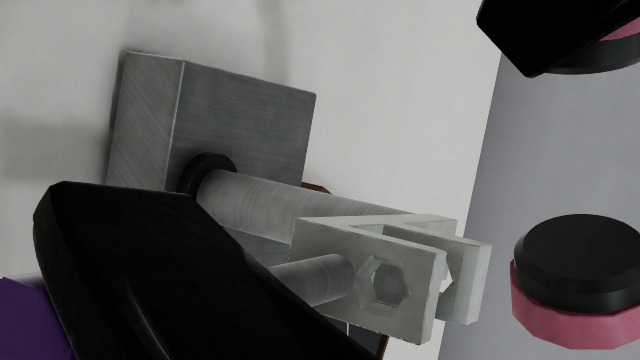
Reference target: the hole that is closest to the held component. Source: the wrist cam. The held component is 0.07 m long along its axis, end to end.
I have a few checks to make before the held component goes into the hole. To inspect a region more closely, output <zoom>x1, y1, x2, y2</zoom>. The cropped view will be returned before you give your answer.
<zoom>270, 180, 440, 350</zoom>
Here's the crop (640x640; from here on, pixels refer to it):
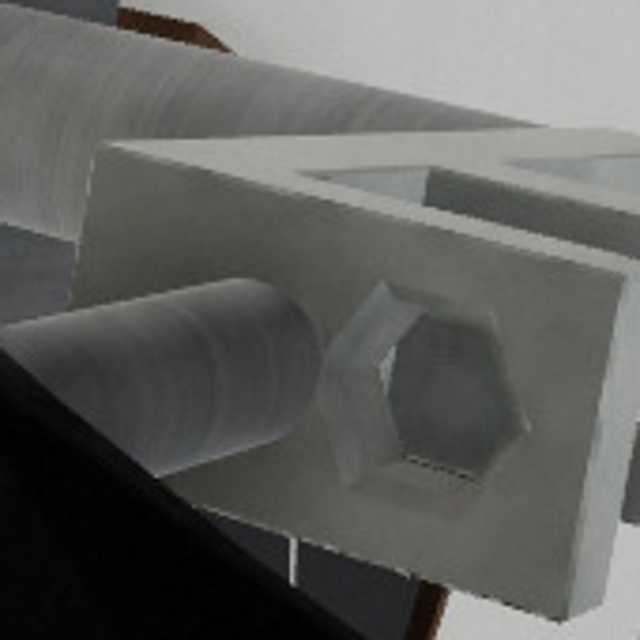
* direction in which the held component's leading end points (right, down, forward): [0.51, -0.02, 0.86]
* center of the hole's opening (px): [417, 399]
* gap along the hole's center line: 10.4 mm
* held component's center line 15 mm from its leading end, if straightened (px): [115, 381]

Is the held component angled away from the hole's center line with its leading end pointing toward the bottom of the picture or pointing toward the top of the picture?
up
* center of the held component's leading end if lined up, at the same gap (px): [325, 420]
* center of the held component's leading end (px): [274, 353]

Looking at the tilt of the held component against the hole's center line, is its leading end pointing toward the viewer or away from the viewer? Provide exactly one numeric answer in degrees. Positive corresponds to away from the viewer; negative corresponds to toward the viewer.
-1.7

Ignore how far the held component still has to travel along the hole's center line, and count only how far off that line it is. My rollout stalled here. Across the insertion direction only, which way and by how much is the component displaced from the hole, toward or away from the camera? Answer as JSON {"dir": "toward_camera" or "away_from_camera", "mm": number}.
{"dir": "away_from_camera", "mm": 2.0}

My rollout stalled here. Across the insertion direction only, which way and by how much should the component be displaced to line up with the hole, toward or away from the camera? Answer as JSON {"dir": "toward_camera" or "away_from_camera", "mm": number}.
{"dir": "toward_camera", "mm": 2.0}
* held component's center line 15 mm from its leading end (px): [109, 396]
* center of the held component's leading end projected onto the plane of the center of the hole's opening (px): [369, 337]
